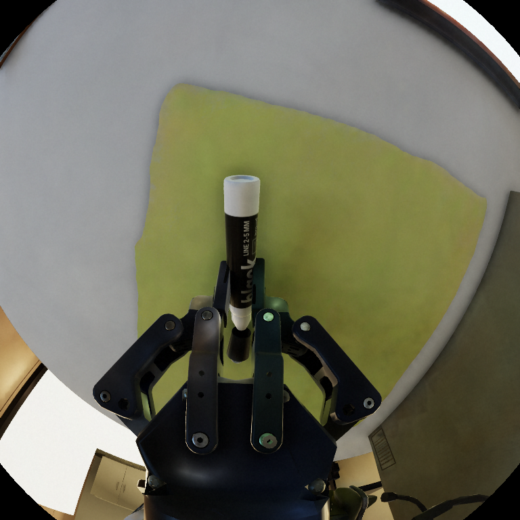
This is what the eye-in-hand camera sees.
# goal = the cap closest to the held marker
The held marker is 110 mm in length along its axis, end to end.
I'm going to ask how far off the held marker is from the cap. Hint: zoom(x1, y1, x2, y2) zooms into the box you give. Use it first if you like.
zoom(190, 270, 290, 370)
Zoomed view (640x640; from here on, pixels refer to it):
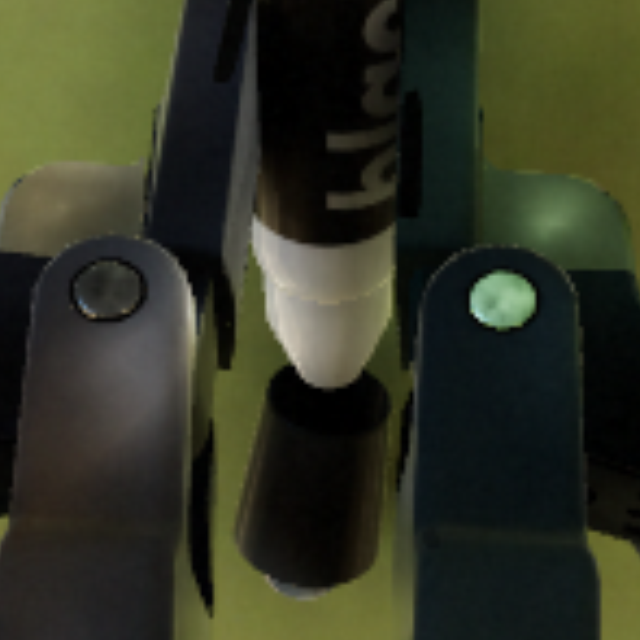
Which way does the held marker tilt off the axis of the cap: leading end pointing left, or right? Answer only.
Right
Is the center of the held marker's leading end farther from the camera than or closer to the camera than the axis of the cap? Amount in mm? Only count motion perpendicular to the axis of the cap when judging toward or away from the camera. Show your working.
Leading end at (329, 362), cap at (329, 398)
Gap along the axis ≈ 3.0 mm
Pushed straight in, it lands at (326, 382)
Its miss has a component of 15.2 px farther from the camera
Scale that way ≈ 5.01 px/mm
Offset = 15.2 / 5.01 = 3.0 mm
Answer: Farther, 3.0 mm
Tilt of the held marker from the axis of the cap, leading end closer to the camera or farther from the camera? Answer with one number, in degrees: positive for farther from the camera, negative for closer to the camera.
14
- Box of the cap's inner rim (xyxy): [267, 361, 389, 437]
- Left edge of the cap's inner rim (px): (267, 387)
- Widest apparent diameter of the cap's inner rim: 123 px
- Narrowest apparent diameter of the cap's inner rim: 74 px
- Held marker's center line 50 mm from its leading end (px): (327, 27)
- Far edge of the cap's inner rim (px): (334, 362)
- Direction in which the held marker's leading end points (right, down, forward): [-0.05, 0.84, 0.54]
